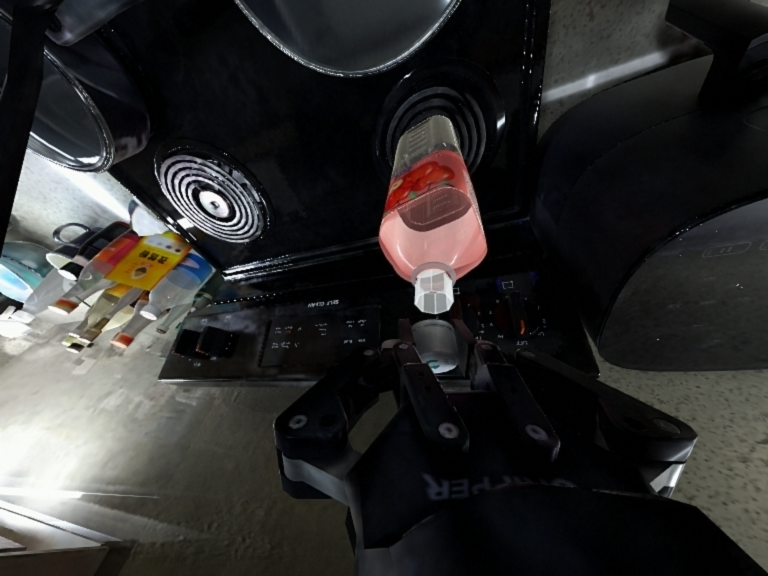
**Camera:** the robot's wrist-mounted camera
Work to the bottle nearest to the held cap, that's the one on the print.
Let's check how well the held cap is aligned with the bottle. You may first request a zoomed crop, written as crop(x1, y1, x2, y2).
crop(390, 270, 500, 380)
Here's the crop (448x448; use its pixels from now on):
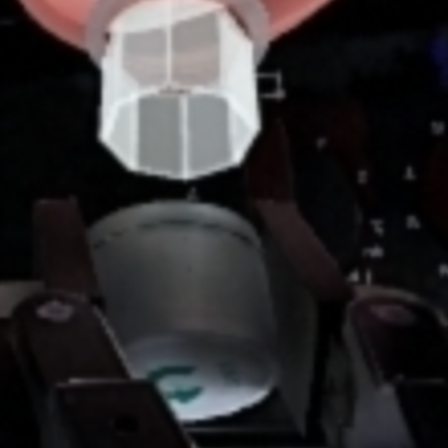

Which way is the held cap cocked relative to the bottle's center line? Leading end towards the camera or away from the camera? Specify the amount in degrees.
away, 1 degree

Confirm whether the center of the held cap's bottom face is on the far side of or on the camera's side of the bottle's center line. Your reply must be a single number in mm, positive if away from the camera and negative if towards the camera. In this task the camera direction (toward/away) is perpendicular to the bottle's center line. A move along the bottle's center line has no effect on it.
+14.7

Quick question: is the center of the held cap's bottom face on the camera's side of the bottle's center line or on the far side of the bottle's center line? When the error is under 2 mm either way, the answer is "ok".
far side

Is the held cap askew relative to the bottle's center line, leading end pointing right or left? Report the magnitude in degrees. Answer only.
left, 7 degrees
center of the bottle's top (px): (176, 134)
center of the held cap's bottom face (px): (165, 253)
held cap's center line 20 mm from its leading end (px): (182, 363)
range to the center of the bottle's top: 16.7 cm
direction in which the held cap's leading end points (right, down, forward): [0.00, -0.73, 0.69]
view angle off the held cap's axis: 58 degrees
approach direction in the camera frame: [0.12, -0.74, 0.66]
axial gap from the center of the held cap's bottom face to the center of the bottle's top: 14.0 mm
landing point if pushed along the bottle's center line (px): (164, 185)
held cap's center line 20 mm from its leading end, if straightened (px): (166, 364)
